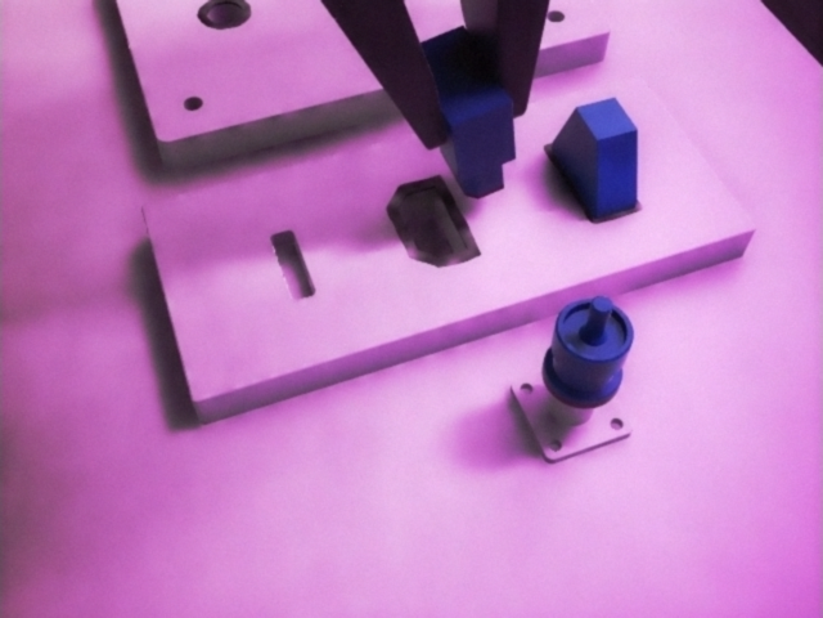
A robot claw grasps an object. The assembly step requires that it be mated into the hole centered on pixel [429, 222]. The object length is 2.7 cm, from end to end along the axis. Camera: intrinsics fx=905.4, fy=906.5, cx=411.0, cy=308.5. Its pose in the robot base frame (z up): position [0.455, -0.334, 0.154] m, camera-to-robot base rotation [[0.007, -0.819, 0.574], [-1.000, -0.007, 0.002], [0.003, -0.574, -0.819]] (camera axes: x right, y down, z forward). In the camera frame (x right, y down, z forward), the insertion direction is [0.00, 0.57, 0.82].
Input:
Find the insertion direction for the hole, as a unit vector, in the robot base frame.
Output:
[0.00, 0.00, -1.00]
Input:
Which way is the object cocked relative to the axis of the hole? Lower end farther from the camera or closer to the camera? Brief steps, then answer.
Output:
If it were straight, the object would be seen about 44° from end-on
It's seen about 38° from end-on
Its top leans 44 - 38 = 6° closer to the camera, so its lower end points farther from the camera
Final answer: Farther
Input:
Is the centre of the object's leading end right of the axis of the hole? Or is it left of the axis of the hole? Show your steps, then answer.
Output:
Lower end at (469, 166), hole at (429, 222)
Gap along the axis ≈ 5.7 mm
Pushed straight in, it lands at (468, 185)
Its miss has a component of 37.0 px right
Scale that way ≈ 4.86 px/mm
Offset = 37.0 / 4.86 = 7.6 mm
Final answer: Right
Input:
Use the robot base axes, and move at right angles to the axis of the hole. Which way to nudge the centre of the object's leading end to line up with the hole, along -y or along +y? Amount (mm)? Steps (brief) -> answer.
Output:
Move right ≈ -7.6 mm, along [-0.06, -1.00, 0.00]
Move farther from the camera ≈ -10.7 mm, along [1.00, -0.06, 0.00]
y: -7.6 × -1.0 + -10.7 × -0.06 = 8.2 mm
Final answer: 8.2 mm +y
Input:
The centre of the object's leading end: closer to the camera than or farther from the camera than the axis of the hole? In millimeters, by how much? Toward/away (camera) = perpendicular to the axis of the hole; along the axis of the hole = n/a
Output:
10.7 mm farther
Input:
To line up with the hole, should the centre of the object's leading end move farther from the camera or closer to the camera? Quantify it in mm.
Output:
10.7 mm closer
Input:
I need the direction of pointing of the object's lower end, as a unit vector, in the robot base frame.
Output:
[0.10, -0.14, -0.98]
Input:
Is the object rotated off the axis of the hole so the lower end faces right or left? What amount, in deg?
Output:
8° right
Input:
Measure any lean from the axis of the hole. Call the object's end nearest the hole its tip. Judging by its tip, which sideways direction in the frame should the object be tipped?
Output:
Left
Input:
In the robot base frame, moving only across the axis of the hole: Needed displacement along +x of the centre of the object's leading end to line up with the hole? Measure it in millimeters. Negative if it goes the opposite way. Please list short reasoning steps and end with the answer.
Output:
Move right ≈ -7.6 mm, along [-0.06, -1.00, 0.00]
Move farther from the camera ≈ -10.7 mm, along [1.00, -0.06, 0.00]
x: -7.6 × -0.06 + -10.7 × 1.0 = -10.2 mm
Final answer: -10.2
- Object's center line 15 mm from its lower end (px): (463, 117)
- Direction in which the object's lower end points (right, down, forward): [0.14, 0.48, 0.87]
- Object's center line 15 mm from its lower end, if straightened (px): (474, 111)
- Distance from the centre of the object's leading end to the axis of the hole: 13.1 mm
